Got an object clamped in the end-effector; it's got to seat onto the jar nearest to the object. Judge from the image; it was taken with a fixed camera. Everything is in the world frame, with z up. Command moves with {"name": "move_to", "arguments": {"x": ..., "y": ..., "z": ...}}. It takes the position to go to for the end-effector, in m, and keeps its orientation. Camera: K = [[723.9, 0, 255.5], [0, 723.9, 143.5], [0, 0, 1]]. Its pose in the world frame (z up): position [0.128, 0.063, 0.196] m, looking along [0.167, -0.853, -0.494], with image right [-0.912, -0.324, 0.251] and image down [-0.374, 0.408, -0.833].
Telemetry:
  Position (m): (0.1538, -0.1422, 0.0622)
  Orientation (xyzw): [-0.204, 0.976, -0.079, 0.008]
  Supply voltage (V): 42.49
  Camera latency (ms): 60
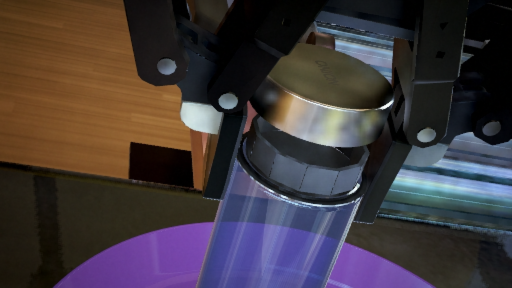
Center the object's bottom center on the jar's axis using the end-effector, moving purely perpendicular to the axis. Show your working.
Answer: Now at (0.1538, -0.1422, 0.0622)
Move by (-0.0021, 0.0051, 0.0000)
x: 0.1538 - 0.0021 = 0.1517
y: -0.1422 + 0.0051 = -0.1371
z: 0.0622 + 0.0000 = 0.0622
Answer: {"name": "move_to", "arguments": {"x": 0.1517, "y": -0.1371, "z": 0.0622}}
